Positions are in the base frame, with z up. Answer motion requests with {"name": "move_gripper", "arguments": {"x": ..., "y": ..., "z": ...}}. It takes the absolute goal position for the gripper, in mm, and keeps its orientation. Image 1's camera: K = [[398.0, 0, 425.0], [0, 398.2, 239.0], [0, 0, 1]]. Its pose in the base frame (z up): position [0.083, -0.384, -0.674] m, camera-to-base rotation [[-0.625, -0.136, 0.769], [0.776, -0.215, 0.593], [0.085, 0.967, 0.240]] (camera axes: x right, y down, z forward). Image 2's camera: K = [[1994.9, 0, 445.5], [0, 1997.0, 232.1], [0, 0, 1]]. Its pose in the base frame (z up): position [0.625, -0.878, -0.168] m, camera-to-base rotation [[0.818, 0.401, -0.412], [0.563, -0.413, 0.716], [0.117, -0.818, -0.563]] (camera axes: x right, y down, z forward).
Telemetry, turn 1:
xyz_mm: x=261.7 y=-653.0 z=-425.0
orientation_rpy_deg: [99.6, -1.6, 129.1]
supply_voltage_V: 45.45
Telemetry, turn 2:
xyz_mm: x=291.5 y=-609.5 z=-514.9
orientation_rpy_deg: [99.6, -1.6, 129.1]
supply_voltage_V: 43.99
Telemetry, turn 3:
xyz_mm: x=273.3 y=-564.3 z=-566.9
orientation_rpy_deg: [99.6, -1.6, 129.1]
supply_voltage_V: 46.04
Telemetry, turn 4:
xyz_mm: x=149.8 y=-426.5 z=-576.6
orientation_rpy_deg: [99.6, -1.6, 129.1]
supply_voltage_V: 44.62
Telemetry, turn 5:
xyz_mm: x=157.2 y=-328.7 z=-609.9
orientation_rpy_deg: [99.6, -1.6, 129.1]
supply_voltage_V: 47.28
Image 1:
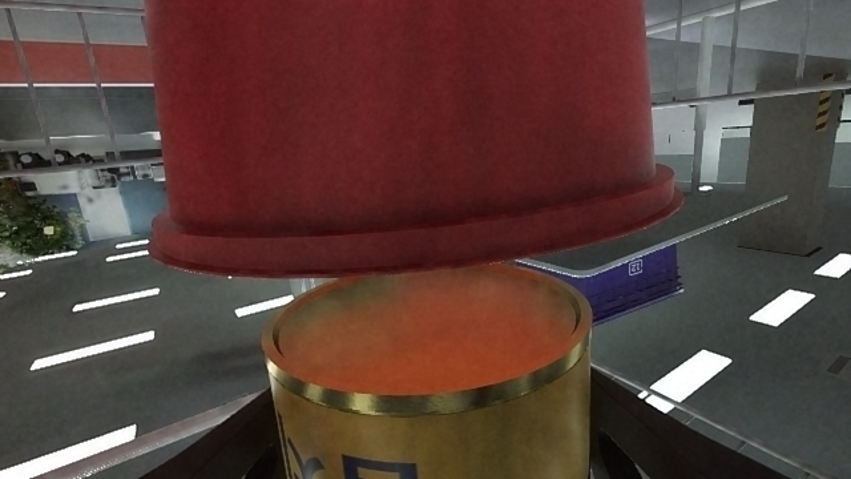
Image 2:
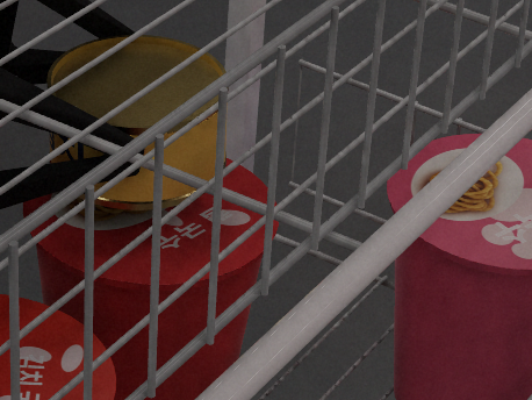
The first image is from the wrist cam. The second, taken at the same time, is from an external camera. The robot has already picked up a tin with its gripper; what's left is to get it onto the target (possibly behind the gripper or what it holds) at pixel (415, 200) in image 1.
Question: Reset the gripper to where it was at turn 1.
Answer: {"name": "move_gripper", "arguments": {"x": 261.7, "y": -653.0, "z": -425.0}}

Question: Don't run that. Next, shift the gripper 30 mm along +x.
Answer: {"name": "move_gripper", "arguments": {"x": 187.2, "y": -328.7, "z": -609.9}}
